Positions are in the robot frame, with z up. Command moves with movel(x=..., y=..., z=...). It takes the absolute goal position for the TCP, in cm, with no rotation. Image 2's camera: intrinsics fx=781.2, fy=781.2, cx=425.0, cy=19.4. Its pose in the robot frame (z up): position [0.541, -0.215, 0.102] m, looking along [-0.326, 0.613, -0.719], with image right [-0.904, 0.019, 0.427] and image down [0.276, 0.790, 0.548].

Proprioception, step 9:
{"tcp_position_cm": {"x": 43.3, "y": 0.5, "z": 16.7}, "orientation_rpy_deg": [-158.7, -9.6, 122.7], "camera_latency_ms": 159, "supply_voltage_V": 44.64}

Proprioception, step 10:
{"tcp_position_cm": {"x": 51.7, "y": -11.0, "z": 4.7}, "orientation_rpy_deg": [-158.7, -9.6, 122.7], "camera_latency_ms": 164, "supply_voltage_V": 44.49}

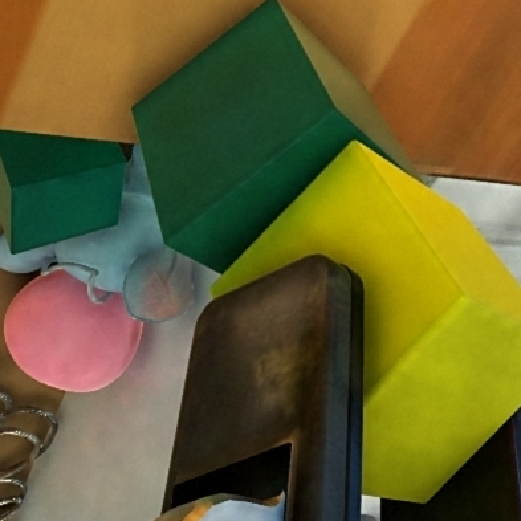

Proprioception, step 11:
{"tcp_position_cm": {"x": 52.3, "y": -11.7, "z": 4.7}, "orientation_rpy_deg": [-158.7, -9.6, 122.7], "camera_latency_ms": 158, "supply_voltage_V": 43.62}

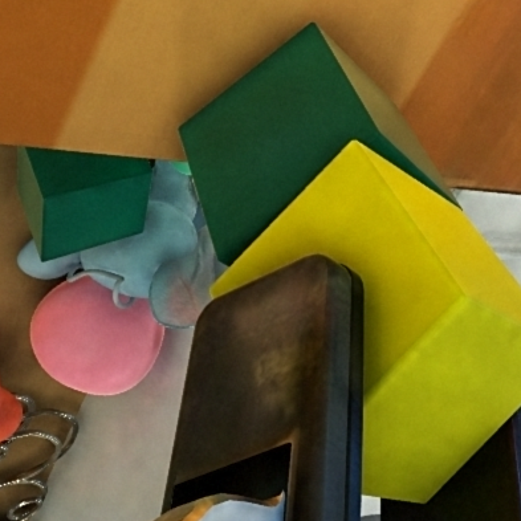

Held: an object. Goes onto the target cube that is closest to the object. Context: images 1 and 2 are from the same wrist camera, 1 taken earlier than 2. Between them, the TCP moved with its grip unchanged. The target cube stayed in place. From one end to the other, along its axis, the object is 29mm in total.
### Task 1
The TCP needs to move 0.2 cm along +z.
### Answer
movel(x=52.3, y=-11.7, z=4.9)
